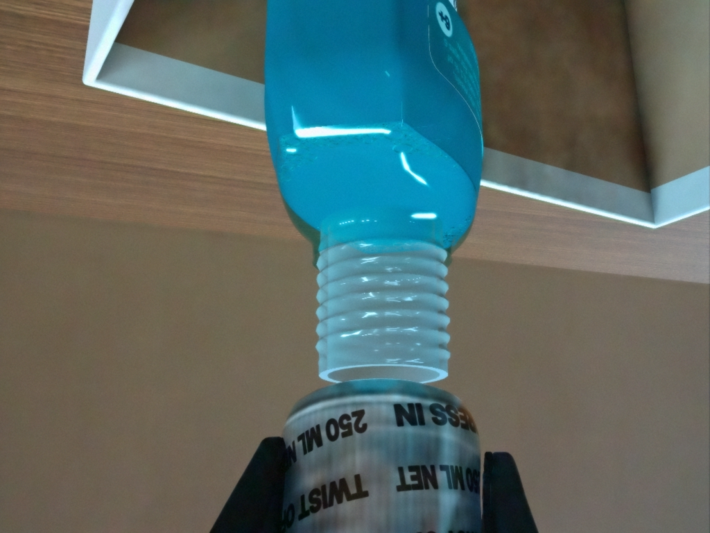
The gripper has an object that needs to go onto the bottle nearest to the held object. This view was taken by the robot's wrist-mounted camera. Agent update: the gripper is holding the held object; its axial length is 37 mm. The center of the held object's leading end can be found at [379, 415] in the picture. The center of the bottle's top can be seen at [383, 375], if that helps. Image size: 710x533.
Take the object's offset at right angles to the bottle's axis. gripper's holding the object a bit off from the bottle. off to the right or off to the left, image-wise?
to the left
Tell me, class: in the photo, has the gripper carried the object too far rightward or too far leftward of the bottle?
It has carried it too far leftward.
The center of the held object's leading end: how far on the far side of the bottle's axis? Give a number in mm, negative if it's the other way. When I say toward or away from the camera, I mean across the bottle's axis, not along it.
-7.4
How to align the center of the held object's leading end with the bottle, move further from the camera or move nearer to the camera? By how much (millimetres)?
7.4 mm further
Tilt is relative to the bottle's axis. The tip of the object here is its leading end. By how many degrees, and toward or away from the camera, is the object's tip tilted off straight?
16 degrees, away from the camera.
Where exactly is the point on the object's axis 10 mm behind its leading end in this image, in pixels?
[380, 472]
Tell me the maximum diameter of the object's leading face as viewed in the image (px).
183
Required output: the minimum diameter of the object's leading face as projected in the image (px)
72
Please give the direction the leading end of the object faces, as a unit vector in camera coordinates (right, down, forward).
[0.01, -0.83, 0.55]
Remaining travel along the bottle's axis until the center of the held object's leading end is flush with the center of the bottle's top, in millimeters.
8.0 mm
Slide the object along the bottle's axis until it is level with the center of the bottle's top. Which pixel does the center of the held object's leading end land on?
[379, 368]
